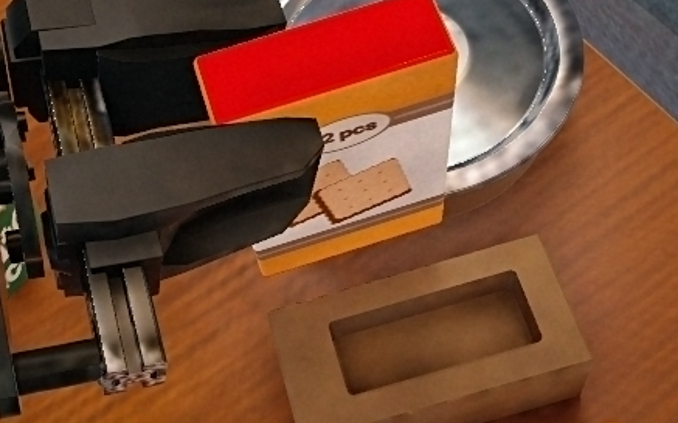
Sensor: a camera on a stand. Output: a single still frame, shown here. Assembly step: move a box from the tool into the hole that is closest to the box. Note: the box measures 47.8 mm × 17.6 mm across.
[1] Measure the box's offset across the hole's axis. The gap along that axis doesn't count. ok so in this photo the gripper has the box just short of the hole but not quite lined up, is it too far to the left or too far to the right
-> too far to the left
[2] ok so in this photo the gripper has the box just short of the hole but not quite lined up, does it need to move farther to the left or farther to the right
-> farther to the right
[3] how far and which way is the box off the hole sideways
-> 20 mm left
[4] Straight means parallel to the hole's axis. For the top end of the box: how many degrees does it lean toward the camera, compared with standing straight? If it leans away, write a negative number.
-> +4°
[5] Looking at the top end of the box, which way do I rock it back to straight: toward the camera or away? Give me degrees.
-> Away from the camera, 4°
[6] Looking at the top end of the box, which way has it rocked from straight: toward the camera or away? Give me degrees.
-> Toward the camera, 4°
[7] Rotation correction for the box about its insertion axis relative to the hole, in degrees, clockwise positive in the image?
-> +2
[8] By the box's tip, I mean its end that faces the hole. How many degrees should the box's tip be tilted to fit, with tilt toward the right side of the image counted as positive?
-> 2°
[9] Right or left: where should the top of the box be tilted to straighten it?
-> left
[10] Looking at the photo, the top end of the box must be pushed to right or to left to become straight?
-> left
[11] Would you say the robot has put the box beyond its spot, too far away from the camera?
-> Yes
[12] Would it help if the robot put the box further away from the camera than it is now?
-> No
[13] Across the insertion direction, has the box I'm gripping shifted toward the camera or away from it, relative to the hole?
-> It has shifted away from the camera.
